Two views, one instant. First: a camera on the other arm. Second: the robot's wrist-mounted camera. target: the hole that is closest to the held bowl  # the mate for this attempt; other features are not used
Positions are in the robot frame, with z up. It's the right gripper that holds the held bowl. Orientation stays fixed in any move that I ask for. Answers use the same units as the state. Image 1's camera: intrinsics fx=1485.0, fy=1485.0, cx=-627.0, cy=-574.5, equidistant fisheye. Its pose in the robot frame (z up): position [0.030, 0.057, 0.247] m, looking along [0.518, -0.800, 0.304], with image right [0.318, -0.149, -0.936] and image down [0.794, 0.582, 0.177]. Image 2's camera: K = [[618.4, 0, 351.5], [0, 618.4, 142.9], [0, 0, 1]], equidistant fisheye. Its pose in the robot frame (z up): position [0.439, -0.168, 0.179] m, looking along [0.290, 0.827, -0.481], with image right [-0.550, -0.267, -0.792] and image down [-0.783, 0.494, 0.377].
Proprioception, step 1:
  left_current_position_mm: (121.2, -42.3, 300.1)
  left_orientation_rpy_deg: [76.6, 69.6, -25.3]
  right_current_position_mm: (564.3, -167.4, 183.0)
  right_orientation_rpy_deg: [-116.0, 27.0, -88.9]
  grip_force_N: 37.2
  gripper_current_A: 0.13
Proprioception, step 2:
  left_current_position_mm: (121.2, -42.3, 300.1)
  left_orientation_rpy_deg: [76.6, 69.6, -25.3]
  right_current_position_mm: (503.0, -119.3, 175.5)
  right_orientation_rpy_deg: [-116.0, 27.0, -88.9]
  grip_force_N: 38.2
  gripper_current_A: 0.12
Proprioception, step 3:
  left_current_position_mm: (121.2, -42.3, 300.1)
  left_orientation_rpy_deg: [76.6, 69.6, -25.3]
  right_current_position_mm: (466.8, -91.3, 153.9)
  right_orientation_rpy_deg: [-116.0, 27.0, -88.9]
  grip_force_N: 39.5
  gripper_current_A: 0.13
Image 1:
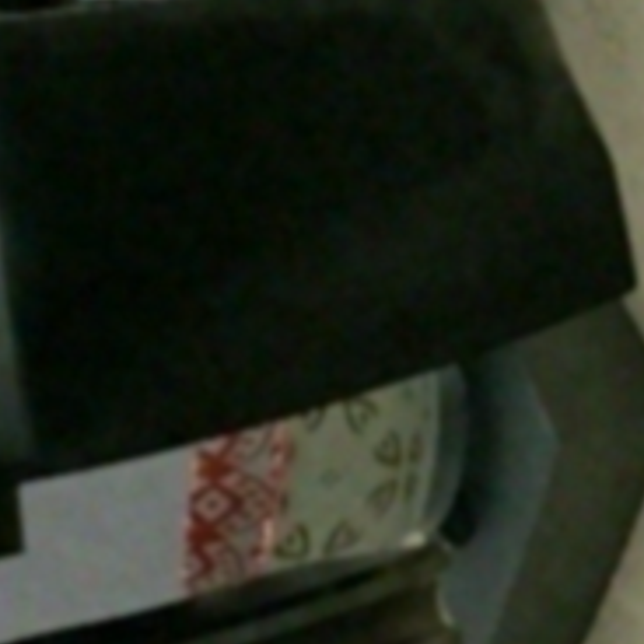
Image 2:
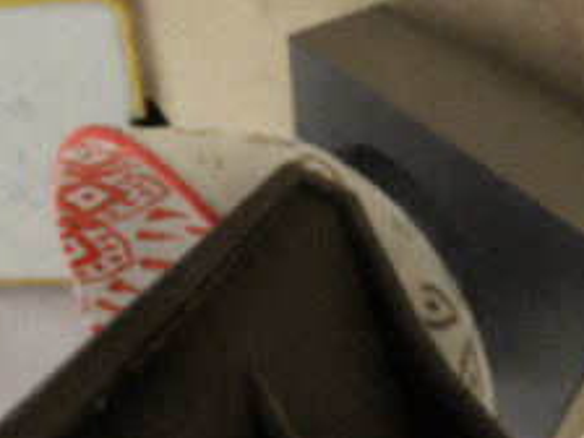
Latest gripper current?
0.13 A
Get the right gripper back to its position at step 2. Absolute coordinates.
(503.0, -119.3, 175.5)
